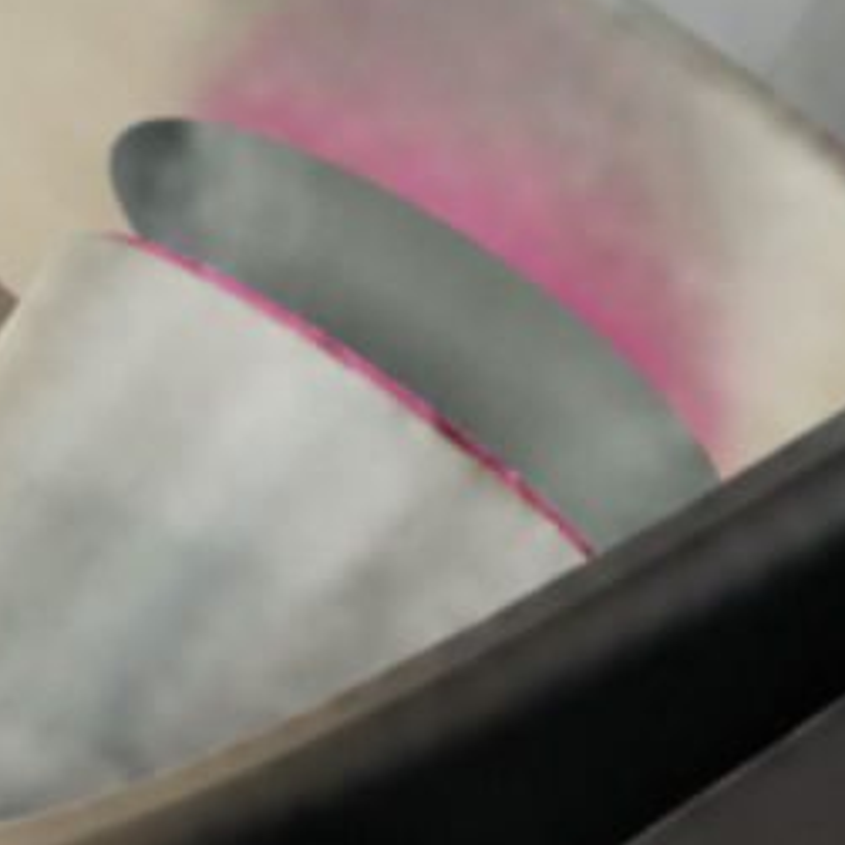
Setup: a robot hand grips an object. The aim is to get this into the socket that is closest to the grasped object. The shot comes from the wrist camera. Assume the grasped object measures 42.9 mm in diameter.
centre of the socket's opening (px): (410, 356)
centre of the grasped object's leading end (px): (357, 431)
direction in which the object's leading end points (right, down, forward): [0.58, -0.81, -0.06]
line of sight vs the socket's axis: 72.4 deg
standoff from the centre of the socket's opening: 5 mm
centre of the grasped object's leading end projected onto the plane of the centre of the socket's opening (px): (398, 370)
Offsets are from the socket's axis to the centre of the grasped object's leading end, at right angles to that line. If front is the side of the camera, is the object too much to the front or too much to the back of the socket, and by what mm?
Too much to the back, 4 mm.
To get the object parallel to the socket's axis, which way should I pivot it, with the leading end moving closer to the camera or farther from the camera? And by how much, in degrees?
6.1 deg farther
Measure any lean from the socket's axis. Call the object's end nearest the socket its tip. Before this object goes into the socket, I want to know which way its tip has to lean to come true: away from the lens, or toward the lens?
Away from the lens
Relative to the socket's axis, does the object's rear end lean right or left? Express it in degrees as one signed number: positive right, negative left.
-1.4
